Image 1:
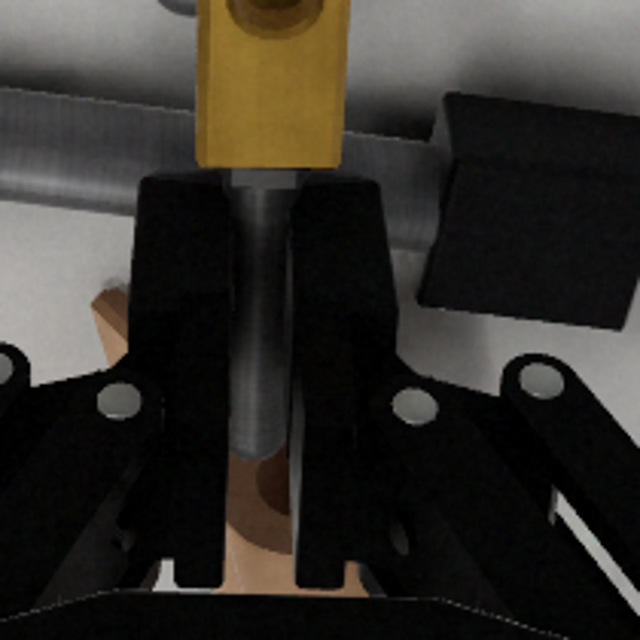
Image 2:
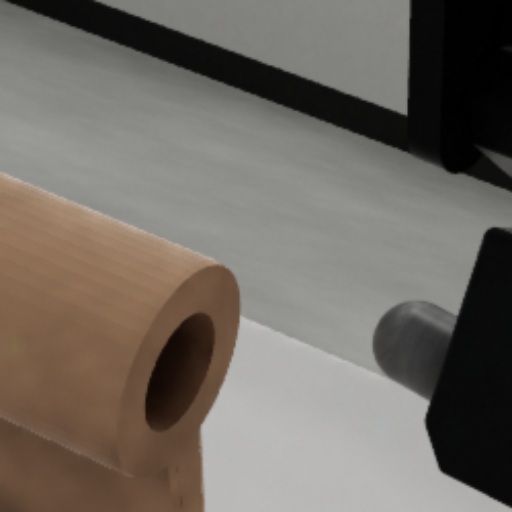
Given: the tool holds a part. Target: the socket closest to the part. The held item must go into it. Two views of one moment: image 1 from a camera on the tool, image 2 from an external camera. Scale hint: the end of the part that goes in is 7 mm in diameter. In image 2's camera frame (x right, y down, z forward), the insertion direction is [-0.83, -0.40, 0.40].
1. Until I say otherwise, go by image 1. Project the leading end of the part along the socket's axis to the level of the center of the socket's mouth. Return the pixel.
(281, 558)

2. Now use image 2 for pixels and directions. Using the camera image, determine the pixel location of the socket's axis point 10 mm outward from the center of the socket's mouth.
(281, 416)

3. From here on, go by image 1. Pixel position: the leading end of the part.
(251, 449)

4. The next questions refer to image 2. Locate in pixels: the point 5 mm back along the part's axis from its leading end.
(430, 351)

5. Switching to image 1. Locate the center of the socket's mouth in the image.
(308, 473)

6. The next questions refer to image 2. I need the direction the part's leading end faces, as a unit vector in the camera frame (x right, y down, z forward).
[-0.68, -0.48, 0.56]

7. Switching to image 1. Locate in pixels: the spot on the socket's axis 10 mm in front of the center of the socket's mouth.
(290, 402)

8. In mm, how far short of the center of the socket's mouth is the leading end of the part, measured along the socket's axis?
15 mm

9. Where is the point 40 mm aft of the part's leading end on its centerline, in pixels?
(265, 95)

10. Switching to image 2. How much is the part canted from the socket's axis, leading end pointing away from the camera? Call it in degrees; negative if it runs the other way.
12

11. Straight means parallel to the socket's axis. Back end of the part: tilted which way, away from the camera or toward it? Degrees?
Toward the camera, 12°

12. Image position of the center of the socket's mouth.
(180, 372)

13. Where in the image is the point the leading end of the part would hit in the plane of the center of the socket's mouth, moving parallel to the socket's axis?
(229, 262)

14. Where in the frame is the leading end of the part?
(383, 325)
